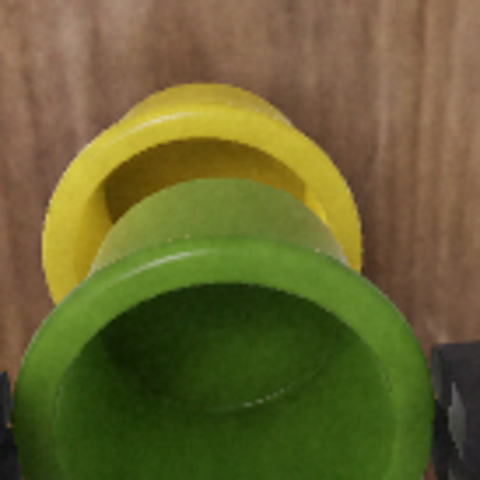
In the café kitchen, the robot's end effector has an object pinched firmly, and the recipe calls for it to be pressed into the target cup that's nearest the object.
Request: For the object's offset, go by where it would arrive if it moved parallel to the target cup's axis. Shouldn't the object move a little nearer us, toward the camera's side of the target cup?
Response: No
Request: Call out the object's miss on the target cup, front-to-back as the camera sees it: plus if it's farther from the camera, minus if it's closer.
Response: -6 mm
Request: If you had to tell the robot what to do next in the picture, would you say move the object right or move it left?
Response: I'd say move it left.
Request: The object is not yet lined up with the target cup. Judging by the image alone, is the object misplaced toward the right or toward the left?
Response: Toward the right
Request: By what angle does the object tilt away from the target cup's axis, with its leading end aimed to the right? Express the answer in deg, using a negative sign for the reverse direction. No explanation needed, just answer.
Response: -0.8
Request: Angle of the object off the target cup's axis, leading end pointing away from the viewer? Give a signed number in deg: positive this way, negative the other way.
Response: 0.1
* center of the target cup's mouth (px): (203, 261)
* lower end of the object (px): (220, 298)
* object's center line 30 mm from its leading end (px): (224, 409)
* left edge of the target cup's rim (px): (72, 260)
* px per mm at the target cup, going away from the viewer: 5.3
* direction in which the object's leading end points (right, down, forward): [-0.04, -0.41, 0.91]
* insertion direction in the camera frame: [-0.03, -0.41, 0.91]
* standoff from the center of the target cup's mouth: 25 mm
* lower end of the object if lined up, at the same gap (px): (201, 332)
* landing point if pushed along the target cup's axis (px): (219, 231)
